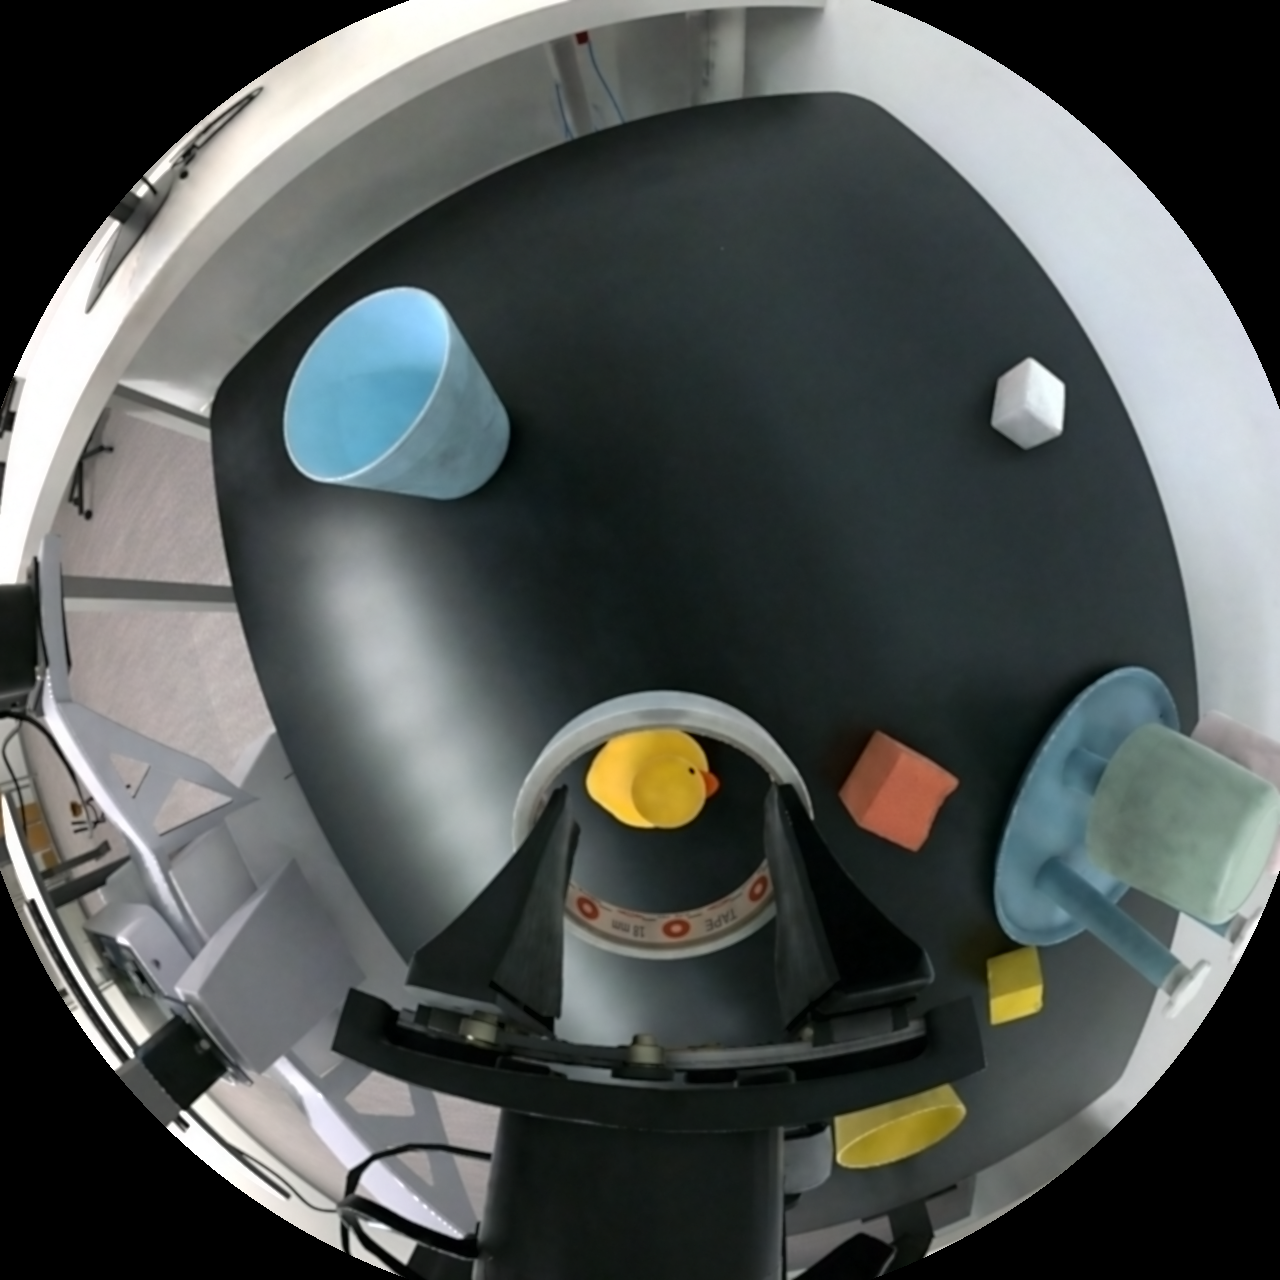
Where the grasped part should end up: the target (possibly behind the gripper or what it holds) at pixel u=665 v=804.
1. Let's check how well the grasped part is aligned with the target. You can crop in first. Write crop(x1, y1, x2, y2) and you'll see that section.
crop(420, 600, 790, 970)
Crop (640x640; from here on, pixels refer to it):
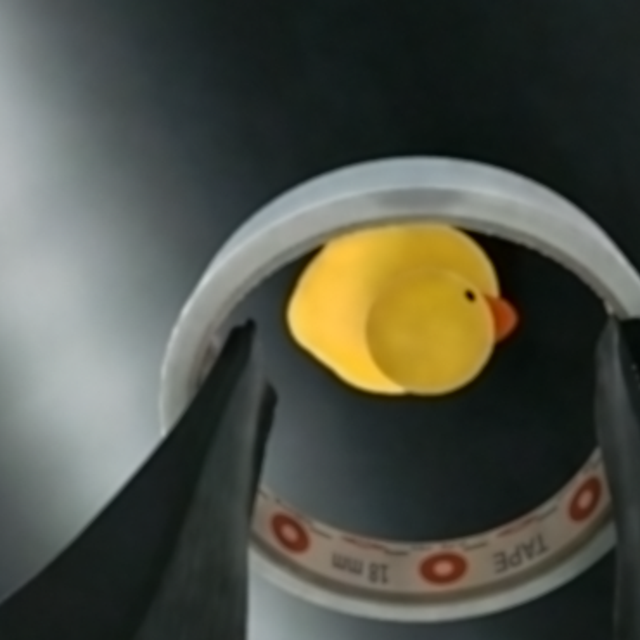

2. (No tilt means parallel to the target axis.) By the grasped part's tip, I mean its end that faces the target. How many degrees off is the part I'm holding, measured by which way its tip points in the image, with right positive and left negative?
-5°

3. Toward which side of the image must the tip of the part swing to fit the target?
Right

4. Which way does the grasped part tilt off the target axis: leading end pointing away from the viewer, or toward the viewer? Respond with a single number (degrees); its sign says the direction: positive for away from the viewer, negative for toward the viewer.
-3

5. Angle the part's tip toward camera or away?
away

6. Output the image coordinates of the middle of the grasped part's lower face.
[419, 388]

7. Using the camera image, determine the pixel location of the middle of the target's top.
[424, 354]

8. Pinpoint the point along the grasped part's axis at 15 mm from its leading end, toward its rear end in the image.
[422, 430]

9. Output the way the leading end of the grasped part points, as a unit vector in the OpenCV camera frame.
[0.02, -0.12, 0.99]

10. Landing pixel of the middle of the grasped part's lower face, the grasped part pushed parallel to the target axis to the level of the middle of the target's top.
[424, 351]

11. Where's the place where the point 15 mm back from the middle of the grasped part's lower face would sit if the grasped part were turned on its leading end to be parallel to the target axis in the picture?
[414, 426]
